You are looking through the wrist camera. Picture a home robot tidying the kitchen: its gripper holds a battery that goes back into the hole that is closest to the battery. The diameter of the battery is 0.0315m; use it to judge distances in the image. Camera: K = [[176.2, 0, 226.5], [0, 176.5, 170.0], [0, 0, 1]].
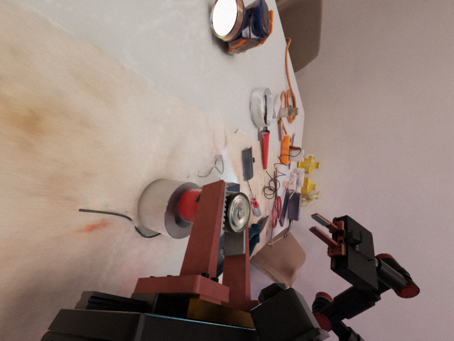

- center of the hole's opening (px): (187, 210)
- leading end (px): (190, 205)
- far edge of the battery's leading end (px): (202, 208)
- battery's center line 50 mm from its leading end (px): (232, 211)
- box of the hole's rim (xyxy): [174, 192, 198, 227]
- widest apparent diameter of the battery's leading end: 33 px
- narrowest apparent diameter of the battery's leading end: 25 px
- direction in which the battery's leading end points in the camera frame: [-0.79, 0.02, 0.62]
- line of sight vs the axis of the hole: 50°
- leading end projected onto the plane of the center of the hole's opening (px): (187, 204)
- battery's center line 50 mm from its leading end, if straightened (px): (237, 215)
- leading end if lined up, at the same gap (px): (191, 211)
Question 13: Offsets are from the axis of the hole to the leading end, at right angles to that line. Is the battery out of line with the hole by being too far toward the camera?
Yes
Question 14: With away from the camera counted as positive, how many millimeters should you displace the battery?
2 mm
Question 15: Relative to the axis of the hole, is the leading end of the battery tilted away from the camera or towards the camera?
away
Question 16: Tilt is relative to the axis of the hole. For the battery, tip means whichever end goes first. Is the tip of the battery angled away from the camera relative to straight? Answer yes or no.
yes
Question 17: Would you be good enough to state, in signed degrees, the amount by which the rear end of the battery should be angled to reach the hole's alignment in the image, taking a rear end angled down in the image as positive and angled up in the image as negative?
+2°
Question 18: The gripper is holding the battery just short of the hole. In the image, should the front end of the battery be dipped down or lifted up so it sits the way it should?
up
